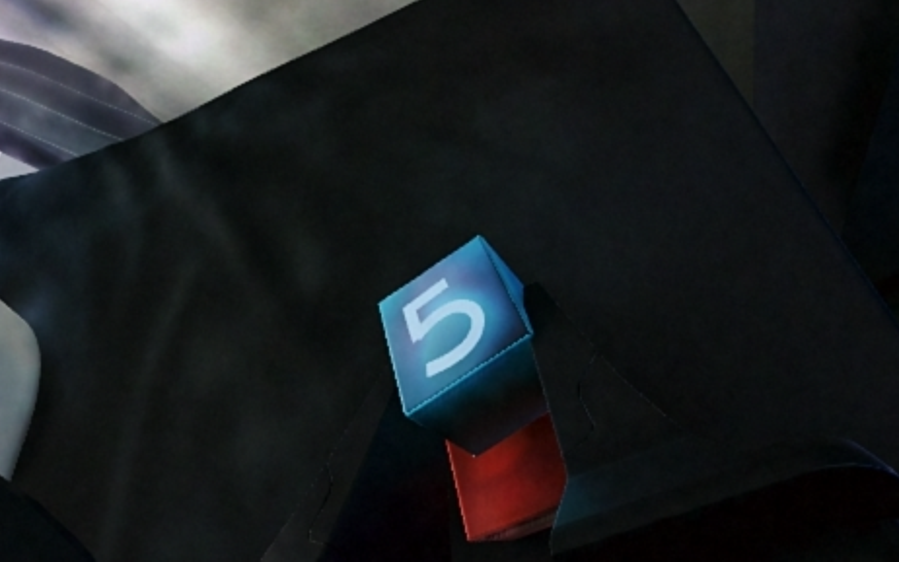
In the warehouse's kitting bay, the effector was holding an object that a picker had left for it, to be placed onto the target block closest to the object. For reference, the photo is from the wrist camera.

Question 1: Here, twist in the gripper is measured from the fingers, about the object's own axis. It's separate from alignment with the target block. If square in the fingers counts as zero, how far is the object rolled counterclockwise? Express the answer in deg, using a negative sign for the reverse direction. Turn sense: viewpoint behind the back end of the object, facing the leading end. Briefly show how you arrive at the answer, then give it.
Across its leading end, its midline runs from (456, 401) to (555, 336)
Square in the fingers, that would run from (454, 390) to (559, 346)
So it's rolled about 11° counterclockwise
So: 11
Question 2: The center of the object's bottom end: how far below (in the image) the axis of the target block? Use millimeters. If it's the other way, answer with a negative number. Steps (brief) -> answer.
Leading end at (505, 369), target block at (505, 448)
Gap along the axis ≈ 5.5 mm
Pushed straight on, it lands at (513, 374)
Its miss has a component of 70.1 px up in the image
Scale that way ≈ 4.28 px/mm
Offset = 70.1 / 4.28 = 16.4 mm
So: -16.4
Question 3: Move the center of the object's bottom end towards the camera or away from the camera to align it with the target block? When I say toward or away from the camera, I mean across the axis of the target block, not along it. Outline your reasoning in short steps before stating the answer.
Leading end at (505, 369), target block at (505, 448)
Gap along the axis ≈ 5.5 mm
Pushed straight on, it lands at (513, 374)
Its miss has a component of 20.3 px away from the camera
Scale that way ≈ 3.86 px/mm
Offset = 20.3 / 3.86 = 5.3 mm
So: towards
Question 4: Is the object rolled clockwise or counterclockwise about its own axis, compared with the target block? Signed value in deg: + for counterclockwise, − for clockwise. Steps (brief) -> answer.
Across its leading end, its midline runs from (456, 401) to (555, 336)
Matched to the target block, that would run from (454, 392) to (559, 344)
So it's rolled about 9° counterclockwise
So: 9
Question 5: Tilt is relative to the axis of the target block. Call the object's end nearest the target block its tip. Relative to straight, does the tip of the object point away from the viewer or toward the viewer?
toward
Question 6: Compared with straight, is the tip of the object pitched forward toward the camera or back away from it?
The tip is pitched forward toward the camera.
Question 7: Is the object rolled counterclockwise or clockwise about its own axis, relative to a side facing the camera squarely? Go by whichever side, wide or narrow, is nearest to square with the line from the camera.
clockwise
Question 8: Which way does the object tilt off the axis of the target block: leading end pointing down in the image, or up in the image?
down
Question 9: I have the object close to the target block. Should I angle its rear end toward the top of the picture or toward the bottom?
Bottom
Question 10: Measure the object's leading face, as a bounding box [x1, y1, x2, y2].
[440, 293, 585, 459]
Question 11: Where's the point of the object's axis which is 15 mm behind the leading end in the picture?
(477, 344)
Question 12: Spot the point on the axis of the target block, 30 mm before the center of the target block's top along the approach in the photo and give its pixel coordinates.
(452, 430)
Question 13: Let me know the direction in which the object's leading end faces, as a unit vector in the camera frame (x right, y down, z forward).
[0.49, 0.62, 0.61]
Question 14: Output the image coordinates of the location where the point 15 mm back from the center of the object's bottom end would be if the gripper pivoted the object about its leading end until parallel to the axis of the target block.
(482, 353)
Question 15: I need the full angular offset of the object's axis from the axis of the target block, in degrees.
10
